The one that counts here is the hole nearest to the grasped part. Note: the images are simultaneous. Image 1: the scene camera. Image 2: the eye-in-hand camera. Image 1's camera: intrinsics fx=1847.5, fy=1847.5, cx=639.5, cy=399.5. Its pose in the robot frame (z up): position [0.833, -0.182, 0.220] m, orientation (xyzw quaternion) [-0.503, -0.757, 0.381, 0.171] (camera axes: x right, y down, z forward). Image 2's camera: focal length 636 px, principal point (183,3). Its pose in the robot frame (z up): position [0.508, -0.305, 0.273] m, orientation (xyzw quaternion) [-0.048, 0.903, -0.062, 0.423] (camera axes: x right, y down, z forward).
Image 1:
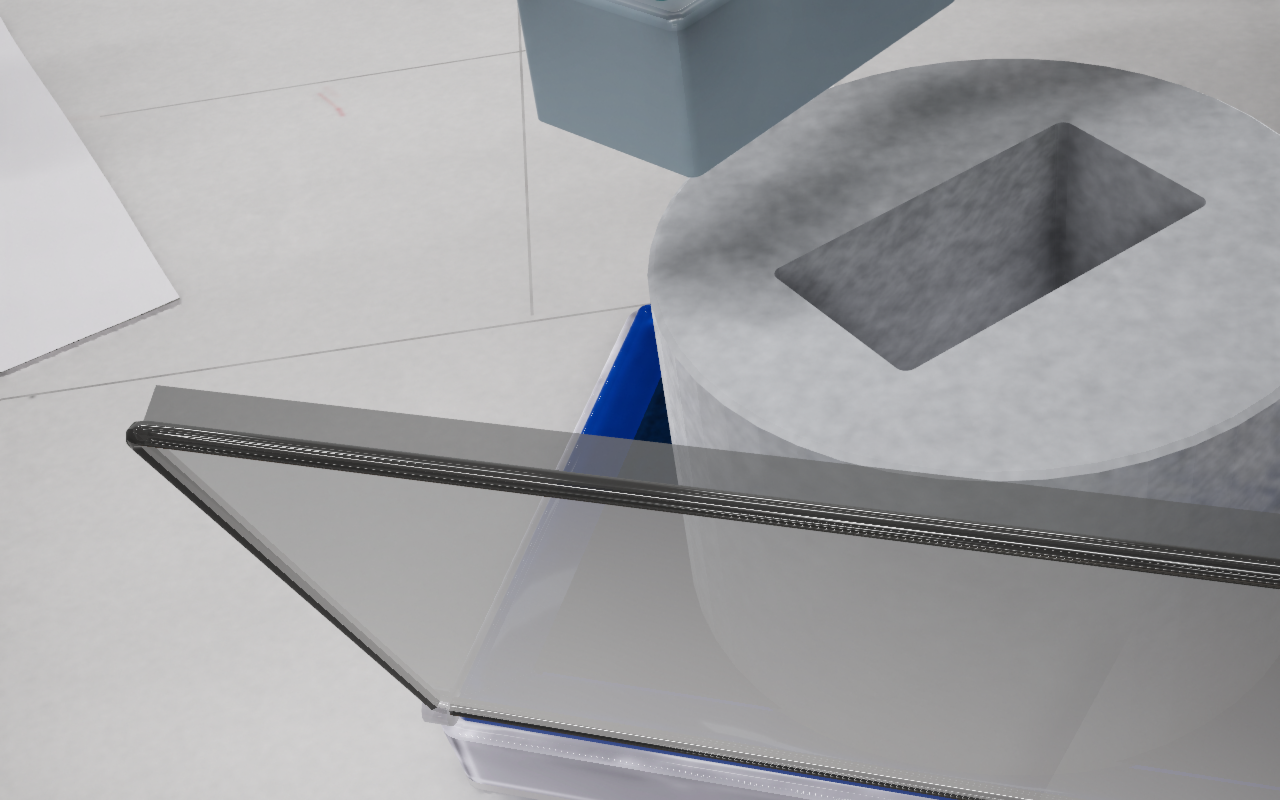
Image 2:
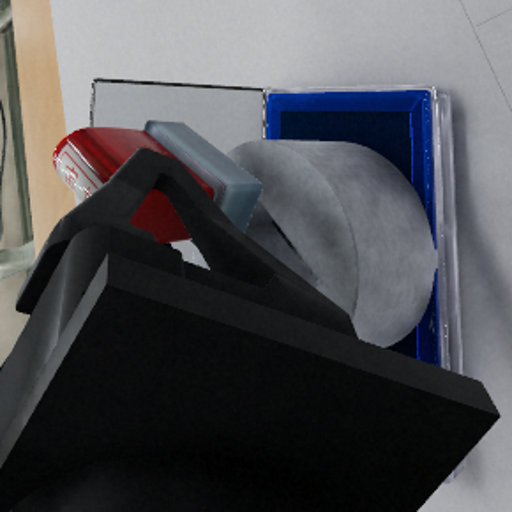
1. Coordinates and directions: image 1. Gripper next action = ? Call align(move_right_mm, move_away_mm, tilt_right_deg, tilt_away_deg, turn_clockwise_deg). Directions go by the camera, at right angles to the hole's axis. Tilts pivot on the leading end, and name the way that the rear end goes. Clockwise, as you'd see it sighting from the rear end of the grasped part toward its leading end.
align(25.7, -2.0, 0, -3, 14)

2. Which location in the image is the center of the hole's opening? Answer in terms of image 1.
(990,237)

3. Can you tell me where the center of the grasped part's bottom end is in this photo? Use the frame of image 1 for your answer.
(751,59)

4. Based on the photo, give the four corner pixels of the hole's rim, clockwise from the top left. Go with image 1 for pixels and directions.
(769,272), (1063,119), (1211,202), (904,374)

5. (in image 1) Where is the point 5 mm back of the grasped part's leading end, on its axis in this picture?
(747,17)

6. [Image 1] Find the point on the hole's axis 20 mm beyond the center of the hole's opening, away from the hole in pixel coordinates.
(989,89)

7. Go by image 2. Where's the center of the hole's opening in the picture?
(263,252)

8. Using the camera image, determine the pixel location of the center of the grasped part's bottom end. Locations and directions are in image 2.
(208,180)

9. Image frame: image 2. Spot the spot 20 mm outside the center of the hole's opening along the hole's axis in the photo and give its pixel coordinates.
(224,257)

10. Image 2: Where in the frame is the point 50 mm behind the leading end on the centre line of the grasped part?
(92,183)

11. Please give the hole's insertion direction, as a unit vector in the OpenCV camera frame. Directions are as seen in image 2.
[0.76, 0.15, 0.63]

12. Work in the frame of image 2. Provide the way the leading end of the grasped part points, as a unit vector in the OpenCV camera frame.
[0.73, 0.17, 0.66]

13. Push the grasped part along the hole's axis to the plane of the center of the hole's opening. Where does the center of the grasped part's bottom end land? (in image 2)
(257,179)

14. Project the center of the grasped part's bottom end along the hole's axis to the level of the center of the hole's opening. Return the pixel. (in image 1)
(769,240)

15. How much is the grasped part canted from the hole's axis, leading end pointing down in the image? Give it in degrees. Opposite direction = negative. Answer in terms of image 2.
0
